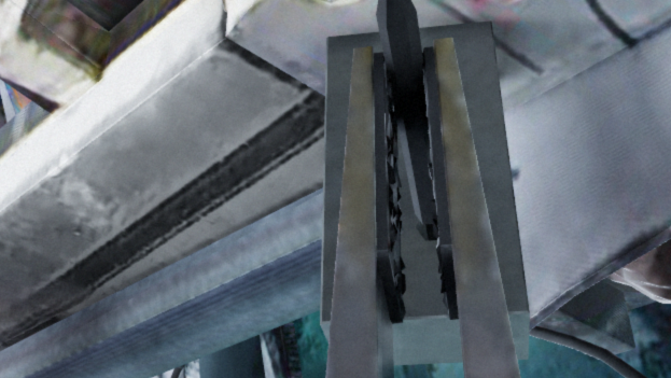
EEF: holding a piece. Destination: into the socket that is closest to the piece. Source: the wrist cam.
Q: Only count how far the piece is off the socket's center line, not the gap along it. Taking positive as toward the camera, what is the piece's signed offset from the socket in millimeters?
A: +3.4 mm
